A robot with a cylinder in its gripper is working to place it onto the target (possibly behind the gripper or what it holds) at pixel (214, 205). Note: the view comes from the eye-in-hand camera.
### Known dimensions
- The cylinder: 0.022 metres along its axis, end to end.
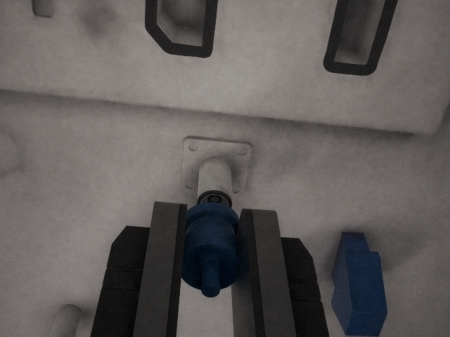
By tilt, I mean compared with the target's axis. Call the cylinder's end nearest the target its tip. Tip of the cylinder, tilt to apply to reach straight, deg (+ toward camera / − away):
6°

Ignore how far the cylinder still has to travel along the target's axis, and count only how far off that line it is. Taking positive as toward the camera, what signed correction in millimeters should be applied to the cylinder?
+2.9 mm

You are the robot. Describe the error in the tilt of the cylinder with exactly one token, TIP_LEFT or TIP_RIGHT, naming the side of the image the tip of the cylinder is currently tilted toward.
TIP_LEFT

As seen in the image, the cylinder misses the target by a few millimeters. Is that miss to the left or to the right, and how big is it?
To the left, 1.0 mm

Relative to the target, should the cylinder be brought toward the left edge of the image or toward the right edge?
It should be brought toward the right edge.
